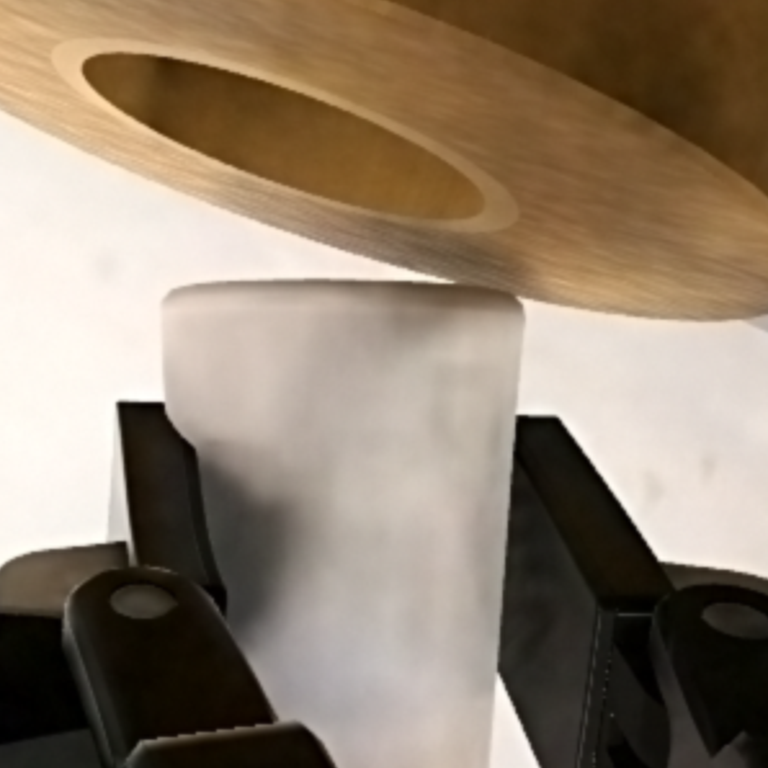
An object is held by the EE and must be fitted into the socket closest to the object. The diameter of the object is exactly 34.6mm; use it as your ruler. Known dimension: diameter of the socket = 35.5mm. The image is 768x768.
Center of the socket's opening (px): (278, 140)
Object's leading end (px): (338, 289)
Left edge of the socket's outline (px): (81, 72)
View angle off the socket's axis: 78°
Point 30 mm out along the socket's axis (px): (152, 474)
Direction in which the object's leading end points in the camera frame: [0.02, -1.00, 0.04]
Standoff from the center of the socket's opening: 6.8 mm
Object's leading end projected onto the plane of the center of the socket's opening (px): (363, 224)
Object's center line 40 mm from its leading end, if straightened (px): (193, 679)

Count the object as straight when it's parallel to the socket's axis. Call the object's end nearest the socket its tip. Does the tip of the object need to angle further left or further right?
Further right

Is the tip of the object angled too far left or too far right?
Too far left

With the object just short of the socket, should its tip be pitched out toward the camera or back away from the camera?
Back away from the camera

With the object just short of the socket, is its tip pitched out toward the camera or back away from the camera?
Out toward the camera

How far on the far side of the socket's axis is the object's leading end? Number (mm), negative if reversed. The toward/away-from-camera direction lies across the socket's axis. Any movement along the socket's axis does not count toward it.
23.0
